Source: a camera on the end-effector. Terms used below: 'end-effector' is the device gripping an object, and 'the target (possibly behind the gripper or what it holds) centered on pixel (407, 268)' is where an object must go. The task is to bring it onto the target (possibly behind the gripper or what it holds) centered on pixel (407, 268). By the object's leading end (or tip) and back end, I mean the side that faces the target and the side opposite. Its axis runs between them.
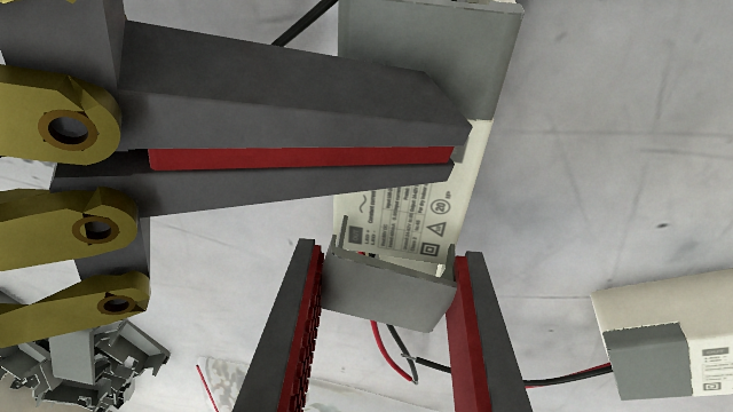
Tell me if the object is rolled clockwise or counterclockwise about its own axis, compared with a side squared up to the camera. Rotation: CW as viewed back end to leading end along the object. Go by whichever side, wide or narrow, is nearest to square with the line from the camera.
Clockwise
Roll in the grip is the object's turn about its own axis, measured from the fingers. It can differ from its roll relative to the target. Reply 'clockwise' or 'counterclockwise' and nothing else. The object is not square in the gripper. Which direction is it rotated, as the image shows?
clockwise
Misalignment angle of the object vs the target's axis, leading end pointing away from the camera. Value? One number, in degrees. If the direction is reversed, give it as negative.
0
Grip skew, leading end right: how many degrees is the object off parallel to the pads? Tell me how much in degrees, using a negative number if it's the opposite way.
1
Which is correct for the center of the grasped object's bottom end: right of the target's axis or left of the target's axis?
Left
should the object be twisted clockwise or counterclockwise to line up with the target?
counterclockwise
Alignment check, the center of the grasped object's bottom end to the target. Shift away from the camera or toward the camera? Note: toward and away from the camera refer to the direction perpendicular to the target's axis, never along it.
Away
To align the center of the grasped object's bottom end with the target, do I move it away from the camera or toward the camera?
Away
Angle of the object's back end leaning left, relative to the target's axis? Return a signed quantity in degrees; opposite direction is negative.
-4
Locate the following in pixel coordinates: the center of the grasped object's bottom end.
[389, 252]
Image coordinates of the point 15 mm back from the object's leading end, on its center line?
[387, 290]
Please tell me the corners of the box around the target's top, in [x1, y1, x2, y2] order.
[376, 250, 440, 284]
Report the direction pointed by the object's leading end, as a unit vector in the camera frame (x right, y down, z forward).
[0.08, -0.65, 0.76]
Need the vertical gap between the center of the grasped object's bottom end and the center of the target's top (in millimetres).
3.6 mm
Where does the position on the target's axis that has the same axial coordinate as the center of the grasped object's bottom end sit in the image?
[406, 276]
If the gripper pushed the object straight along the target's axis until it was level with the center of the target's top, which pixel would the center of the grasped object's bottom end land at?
[390, 244]
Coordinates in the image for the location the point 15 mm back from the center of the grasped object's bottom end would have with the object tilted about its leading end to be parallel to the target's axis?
[383, 289]
